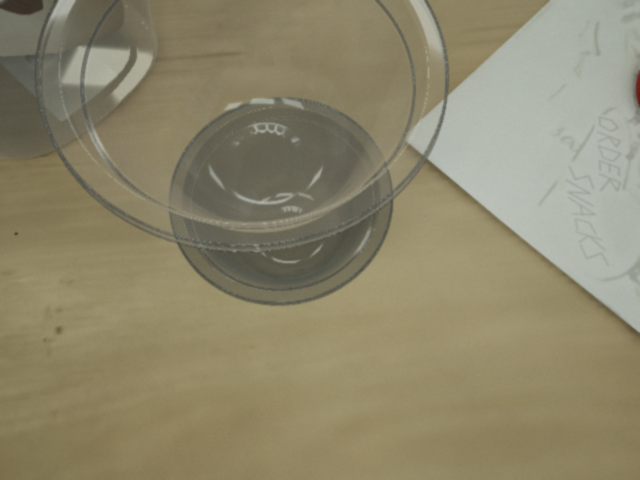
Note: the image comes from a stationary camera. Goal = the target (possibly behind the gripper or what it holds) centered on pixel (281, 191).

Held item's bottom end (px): (266,158)
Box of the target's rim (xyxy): [182, 106, 380, 289]
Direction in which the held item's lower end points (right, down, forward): [-0.07, 0.26, 0.96]
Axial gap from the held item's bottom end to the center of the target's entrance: 21 mm
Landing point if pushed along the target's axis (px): (273,183)
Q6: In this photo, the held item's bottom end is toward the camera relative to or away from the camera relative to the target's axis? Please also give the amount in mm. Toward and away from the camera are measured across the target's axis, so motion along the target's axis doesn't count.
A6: Away, 4 mm
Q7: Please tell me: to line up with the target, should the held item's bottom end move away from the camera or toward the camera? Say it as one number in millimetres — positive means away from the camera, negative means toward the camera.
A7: -4
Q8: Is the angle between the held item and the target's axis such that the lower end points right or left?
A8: Left
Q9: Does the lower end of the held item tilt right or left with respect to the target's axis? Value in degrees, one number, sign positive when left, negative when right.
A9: 3.0
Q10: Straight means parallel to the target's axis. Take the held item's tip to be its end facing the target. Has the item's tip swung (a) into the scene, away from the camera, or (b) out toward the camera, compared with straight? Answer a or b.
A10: a
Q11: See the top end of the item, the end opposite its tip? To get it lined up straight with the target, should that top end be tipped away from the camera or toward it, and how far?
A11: Away from the camera, 2.6 degrees.
